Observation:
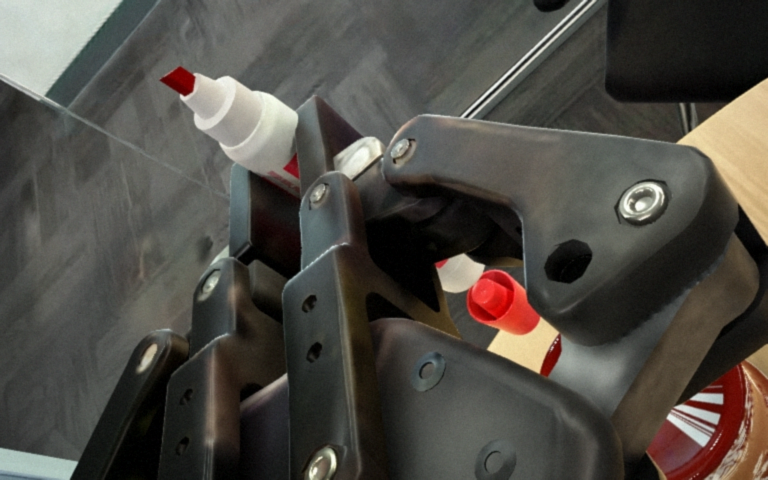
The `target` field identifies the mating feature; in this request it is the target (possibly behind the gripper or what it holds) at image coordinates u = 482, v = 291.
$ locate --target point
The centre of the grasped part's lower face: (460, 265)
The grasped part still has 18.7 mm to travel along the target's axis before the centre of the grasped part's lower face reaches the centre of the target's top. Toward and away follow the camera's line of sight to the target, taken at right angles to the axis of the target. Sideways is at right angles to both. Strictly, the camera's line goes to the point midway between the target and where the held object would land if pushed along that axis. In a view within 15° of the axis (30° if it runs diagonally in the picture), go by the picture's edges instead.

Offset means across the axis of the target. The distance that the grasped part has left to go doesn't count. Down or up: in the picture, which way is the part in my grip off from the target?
up
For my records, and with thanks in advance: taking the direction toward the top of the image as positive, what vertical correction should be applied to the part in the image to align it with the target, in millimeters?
-3 mm
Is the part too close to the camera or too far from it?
Too close
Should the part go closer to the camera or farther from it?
Farther
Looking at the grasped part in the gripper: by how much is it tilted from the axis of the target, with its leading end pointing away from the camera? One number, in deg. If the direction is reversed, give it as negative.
1
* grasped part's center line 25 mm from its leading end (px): (415, 235)
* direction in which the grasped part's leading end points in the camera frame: [0.60, 0.37, 0.71]
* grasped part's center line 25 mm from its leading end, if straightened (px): (413, 235)
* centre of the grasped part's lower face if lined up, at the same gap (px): (451, 271)
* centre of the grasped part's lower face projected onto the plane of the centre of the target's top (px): (490, 285)
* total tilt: 1°
